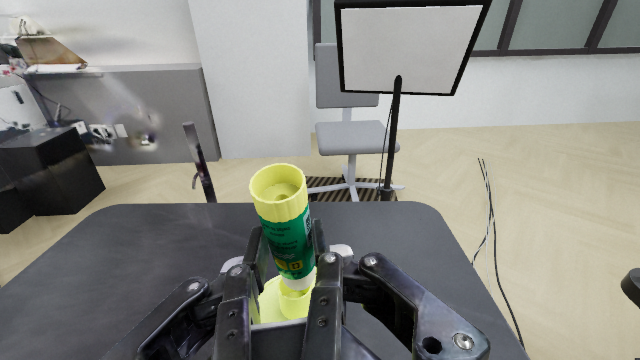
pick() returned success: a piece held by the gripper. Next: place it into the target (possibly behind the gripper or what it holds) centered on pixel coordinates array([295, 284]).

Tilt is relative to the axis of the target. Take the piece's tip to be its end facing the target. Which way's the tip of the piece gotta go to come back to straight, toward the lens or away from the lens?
Toward
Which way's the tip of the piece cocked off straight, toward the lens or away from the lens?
Away
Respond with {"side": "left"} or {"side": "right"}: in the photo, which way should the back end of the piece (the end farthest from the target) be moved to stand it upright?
{"side": "right"}
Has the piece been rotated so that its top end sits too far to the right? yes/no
no
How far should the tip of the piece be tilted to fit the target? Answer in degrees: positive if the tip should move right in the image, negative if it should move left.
-4°
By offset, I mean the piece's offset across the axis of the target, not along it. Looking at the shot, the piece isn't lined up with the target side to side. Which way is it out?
Right
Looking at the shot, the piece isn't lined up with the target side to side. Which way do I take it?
Left
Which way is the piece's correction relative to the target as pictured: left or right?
Left
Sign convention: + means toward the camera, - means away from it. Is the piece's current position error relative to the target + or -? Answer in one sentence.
The error is +.
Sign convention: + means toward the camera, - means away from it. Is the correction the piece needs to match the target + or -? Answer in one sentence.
The correction is -.
